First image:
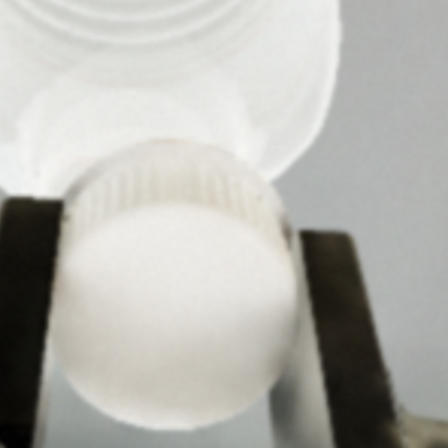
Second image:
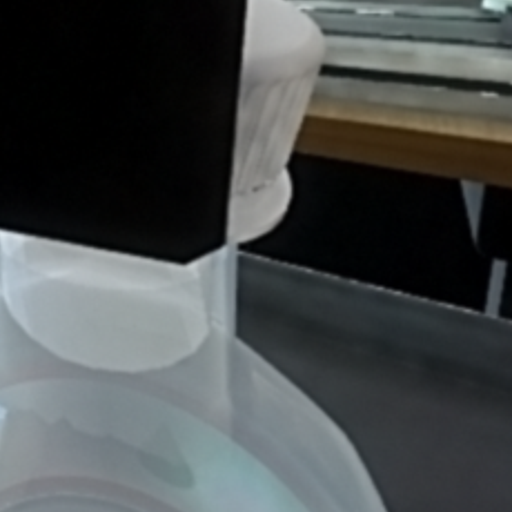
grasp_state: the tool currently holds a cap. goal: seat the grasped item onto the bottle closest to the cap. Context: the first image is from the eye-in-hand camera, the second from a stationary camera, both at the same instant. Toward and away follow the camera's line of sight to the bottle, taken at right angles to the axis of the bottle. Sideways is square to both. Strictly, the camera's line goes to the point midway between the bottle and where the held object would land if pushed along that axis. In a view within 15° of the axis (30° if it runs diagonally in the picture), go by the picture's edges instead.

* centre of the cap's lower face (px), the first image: (168, 254)
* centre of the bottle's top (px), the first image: (129, 229)
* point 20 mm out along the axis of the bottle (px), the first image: (127, 340)
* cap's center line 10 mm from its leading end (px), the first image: (171, 295)
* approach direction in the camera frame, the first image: [0.03, -0.55, 0.83]
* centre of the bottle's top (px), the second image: (94, 191)
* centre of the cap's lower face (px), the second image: (119, 148)
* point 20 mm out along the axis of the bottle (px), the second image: (85, 25)
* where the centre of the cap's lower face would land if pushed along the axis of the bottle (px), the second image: (121, 218)
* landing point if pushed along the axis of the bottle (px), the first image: (167, 211)

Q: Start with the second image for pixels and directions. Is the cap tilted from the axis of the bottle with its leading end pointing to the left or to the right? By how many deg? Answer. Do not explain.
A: left, 11 deg

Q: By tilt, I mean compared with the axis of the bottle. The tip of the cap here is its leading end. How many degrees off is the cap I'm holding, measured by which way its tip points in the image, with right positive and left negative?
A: -11°

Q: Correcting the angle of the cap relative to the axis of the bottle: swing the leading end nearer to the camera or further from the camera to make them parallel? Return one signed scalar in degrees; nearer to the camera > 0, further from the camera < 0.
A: 1

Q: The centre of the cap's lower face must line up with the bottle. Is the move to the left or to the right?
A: left

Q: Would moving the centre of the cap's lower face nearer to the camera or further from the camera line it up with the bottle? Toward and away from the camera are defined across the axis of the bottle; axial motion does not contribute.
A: further

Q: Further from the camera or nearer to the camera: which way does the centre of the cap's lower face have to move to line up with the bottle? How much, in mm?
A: further, 4.3 mm

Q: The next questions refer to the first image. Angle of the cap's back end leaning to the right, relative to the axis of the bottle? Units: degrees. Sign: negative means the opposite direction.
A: 1

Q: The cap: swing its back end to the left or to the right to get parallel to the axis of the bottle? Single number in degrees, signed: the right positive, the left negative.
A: -1
